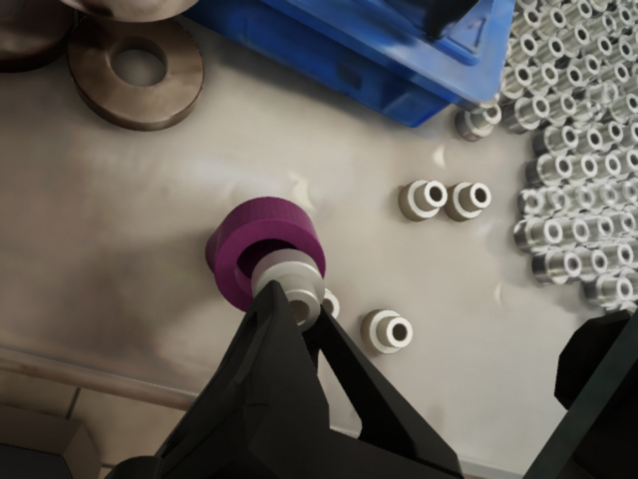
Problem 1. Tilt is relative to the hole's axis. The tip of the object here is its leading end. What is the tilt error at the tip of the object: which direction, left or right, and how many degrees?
Left, 3°
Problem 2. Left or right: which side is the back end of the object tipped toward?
Right
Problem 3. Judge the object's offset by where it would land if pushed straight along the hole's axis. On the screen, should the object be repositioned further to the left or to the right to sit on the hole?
It should be repositioned further to the left.
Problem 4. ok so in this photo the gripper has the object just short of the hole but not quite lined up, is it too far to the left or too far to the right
too far to the right
